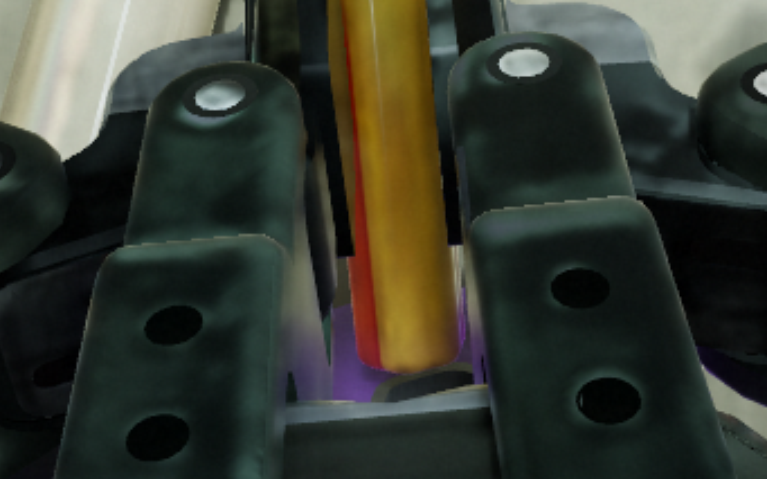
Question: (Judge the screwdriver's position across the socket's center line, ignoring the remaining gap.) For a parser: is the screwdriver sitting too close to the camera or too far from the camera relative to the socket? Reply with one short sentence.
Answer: It is too far from the camera.

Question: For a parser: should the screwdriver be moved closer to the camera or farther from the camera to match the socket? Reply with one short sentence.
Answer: It should be moved closer to the camera.

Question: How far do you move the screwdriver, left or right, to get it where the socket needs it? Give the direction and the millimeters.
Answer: 3.1 mm right

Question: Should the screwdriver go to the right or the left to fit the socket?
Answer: It should go to the right.

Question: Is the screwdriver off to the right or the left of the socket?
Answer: It's off to the left.

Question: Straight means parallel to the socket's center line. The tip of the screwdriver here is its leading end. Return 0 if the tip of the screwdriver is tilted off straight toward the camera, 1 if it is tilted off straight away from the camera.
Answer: 0

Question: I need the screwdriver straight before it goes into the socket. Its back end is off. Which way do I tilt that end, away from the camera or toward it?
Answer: Toward the camera.
